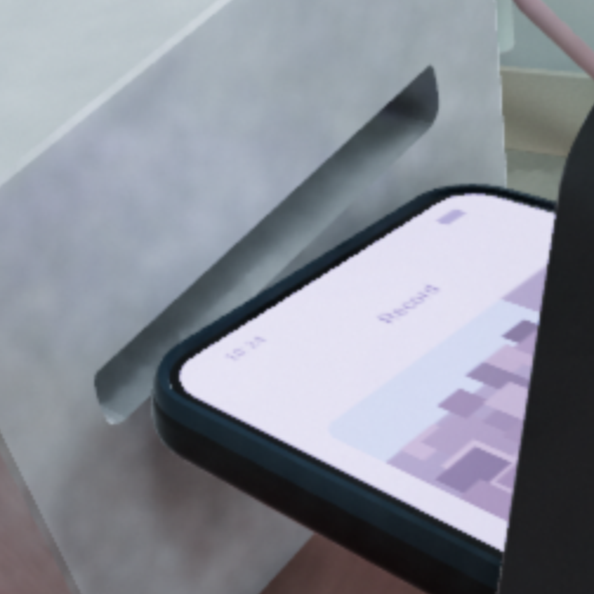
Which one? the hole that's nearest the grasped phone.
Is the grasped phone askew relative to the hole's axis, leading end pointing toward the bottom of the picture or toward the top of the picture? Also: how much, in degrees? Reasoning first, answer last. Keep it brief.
Leading end at [302, 287]
30 mm back along its center line: [483, 358]
If it were straight, that would be at [484, 356]
The difference has a component of 1.6 px toward the bottom of the picture
At about 7.71 px/mm, that's 1.6 / 7.71 = 0.2 mm
Its rear end leans asin(0.2 / 30) = 0° that way
So: 0 degrees
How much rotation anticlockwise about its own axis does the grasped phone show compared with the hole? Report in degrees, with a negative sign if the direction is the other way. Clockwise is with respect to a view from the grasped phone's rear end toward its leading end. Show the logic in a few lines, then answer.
Across its leading end, its midline runs from [302, 260] to [302, 313]
Matched to the hole, that would run from [297, 264] to [307, 310]
So it's rolled about 14° clockwise
So: -14
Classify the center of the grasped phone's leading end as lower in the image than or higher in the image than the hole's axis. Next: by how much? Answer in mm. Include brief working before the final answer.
Leading end at [302, 287], hole at [282, 235]
Gap along the axis ≈ 1.9 mm
Pushed straight in, it lands at [292, 283]
Its miss has a component of 42.2 px toward the bottom of the picture
Scale that way ≈ 6.91 px/mm
Offset = 42.2 / 6.91 = 6.1 mm
So: lower, 6.1 mm
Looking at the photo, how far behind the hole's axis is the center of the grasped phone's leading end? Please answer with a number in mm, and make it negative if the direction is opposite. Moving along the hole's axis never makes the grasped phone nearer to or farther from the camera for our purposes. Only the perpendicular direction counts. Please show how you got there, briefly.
Leading end at [302, 287], hole at [282, 235]
Gap along the axis ≈ 1.9 mm
Pushed straight in, it lands at [292, 283]
Its miss has a component of 26.6 px away from the viewer
Scale that way ≈ 3.88 px/mm
Offset = 26.6 / 3.88 = 6.9 mm
So: +6.9
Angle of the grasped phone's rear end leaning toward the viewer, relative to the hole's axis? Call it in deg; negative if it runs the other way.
0
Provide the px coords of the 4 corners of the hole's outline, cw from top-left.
[89, 378], [434, 60], [440, 118], [111, 432]
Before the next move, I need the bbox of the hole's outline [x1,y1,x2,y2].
[89, 60, 440, 432]
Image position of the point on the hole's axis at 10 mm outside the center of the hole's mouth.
[339, 255]
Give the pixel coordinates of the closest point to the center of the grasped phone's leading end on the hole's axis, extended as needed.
[292, 238]
